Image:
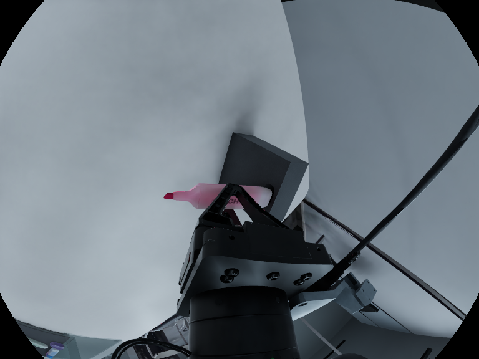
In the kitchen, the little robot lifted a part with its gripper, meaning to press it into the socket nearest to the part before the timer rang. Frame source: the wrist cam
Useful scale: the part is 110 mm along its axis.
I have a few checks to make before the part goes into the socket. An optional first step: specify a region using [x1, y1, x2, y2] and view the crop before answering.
[170, 140, 300, 270]
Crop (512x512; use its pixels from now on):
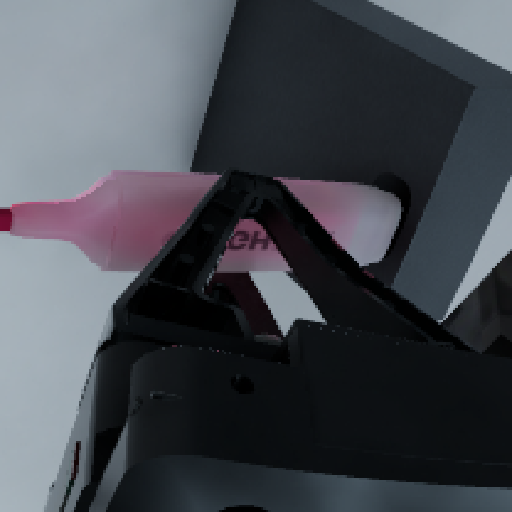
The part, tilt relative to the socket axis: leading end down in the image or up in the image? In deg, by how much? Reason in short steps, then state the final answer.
Leading end at (384, 227)
50 mm back along its center line: (226, 225)
If it were straight, that would be at (245, 251)
The difference has a component of 29.2 px up in the image
At about 4.24 px/mm, that's 29.2 / 4.24 = 6.9 mm
Its tail end leans asin(6.9 / 50) = 8° that way, so its leading end points down in the image
=> down, 8°
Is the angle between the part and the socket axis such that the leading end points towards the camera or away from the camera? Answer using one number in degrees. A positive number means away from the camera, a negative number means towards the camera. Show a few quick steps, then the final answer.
If it were straight, the part would be seen about 40° from end-on
It's seen about 49° from end-on
Its tail end leans 49 - 40 = 9° away from the camera, so its leading end points towards the camera
=> -9
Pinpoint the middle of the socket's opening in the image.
(382, 217)
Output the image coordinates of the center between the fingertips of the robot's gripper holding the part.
(239, 227)
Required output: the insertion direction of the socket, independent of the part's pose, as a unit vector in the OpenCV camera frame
[0.75, -0.04, 0.66]
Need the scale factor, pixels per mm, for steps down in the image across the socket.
3.5
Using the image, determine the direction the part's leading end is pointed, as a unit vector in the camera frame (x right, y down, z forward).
[0.84, 0.07, 0.53]
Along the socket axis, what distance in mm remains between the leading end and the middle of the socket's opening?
2.4 mm
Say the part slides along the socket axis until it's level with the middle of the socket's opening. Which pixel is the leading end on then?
(389, 226)
